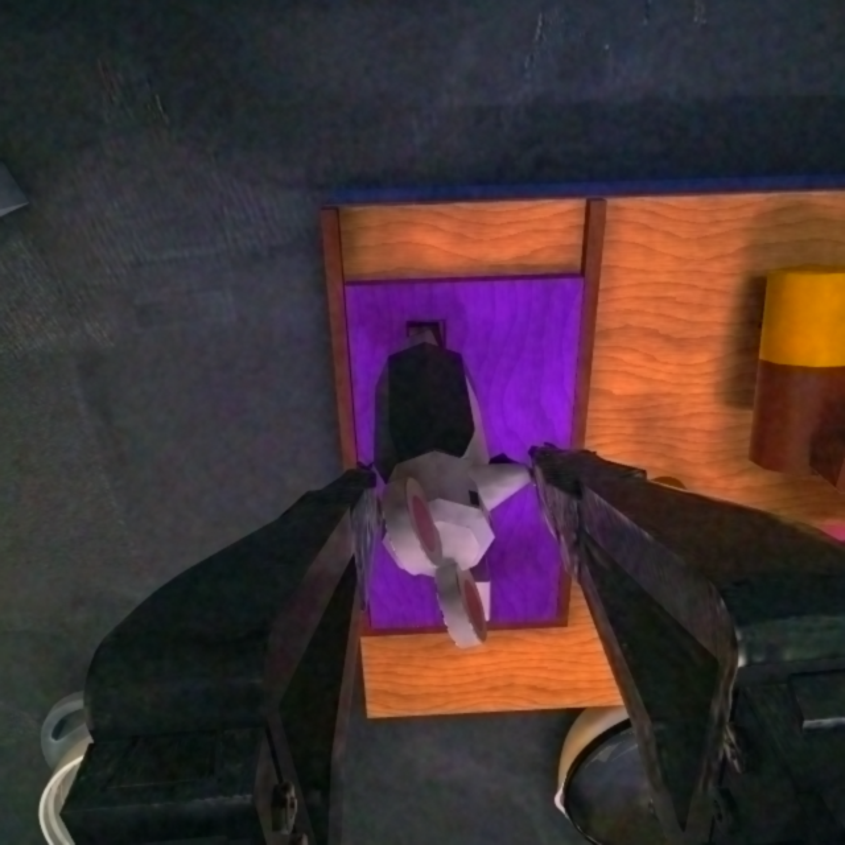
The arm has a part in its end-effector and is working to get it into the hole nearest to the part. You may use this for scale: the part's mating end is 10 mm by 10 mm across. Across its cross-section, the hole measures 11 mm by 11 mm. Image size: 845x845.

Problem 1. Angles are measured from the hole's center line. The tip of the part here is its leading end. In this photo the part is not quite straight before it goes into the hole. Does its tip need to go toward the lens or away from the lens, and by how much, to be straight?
Away from the lens, 11°

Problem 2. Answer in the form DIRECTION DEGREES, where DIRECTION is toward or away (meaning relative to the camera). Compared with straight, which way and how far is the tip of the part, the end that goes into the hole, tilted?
toward 11

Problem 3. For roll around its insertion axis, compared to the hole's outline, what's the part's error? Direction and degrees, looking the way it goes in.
Counterclockwise 22°

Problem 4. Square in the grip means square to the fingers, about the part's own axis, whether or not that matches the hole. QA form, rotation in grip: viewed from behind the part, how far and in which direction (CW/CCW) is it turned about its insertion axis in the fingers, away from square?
18° CCW

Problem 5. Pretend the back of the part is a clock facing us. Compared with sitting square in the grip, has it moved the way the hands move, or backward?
It has moved backward, 18°.

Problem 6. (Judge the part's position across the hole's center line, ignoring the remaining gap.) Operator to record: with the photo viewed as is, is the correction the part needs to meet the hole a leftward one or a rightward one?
Rightward
